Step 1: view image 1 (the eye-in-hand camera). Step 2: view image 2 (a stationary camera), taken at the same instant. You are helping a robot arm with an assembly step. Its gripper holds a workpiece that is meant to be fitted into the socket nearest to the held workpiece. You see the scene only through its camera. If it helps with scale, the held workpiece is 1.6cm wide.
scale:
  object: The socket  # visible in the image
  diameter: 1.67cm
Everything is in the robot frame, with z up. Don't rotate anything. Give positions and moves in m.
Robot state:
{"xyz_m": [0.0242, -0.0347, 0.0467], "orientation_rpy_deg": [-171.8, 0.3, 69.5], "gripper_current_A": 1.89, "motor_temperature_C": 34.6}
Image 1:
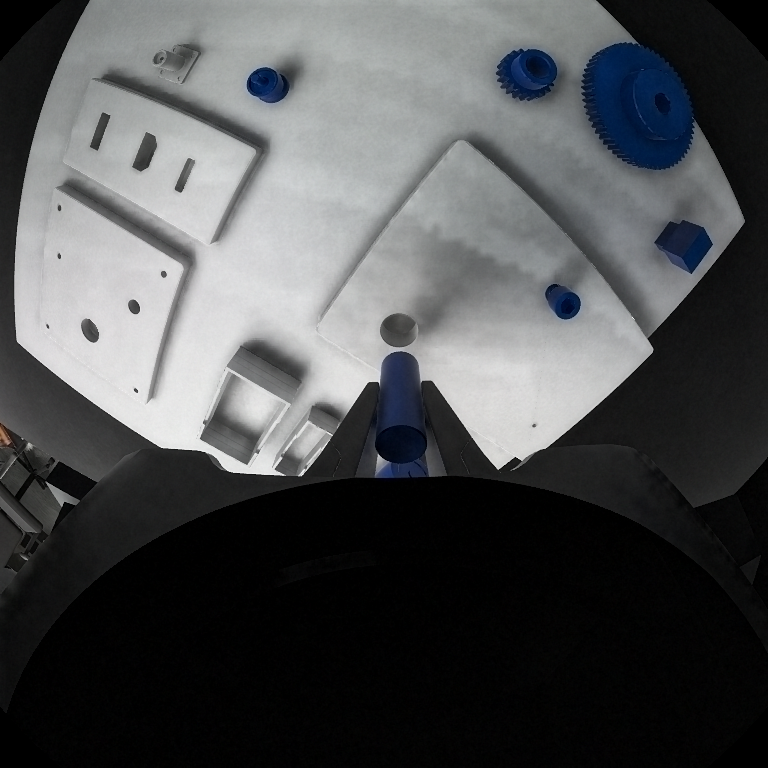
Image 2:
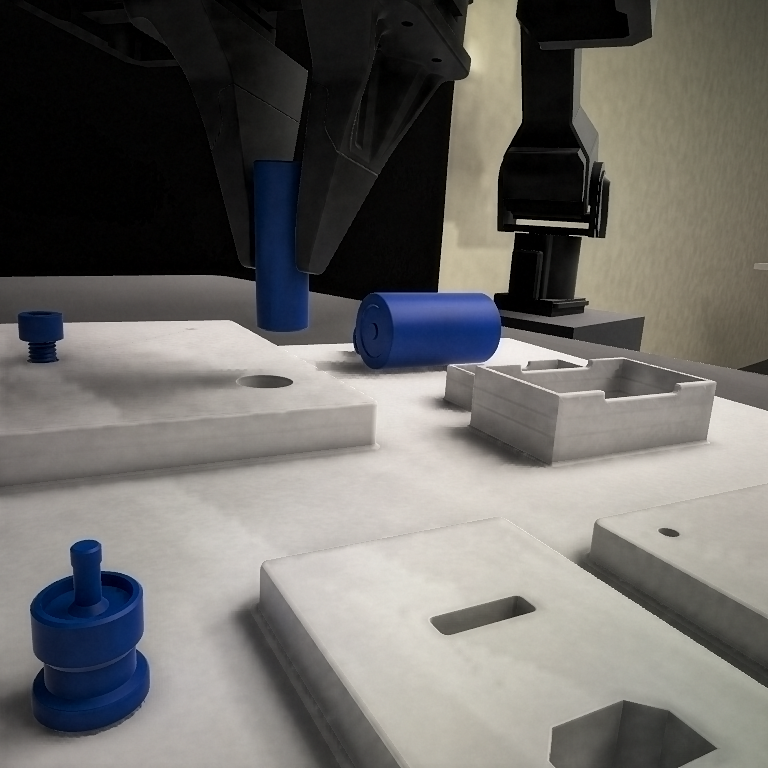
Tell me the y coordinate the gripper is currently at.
-0.0347 m
